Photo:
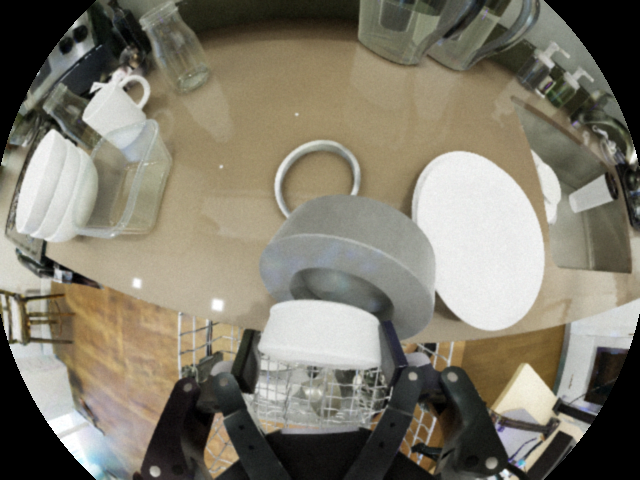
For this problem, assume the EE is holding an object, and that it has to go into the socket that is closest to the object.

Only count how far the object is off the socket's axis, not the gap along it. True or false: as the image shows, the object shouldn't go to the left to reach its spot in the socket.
True

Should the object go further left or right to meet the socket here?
right

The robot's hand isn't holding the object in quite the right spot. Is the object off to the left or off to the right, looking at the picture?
It's off to the left.

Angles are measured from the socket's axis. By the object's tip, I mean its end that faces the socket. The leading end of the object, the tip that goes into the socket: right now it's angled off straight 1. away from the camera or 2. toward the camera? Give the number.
2

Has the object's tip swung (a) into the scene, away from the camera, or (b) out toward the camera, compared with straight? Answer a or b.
b

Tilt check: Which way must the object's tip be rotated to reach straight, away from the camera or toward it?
The tip must be rotated 7° away from the camera.

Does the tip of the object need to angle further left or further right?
Further right

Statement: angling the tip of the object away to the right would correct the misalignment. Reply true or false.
true

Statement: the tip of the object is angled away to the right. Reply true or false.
false
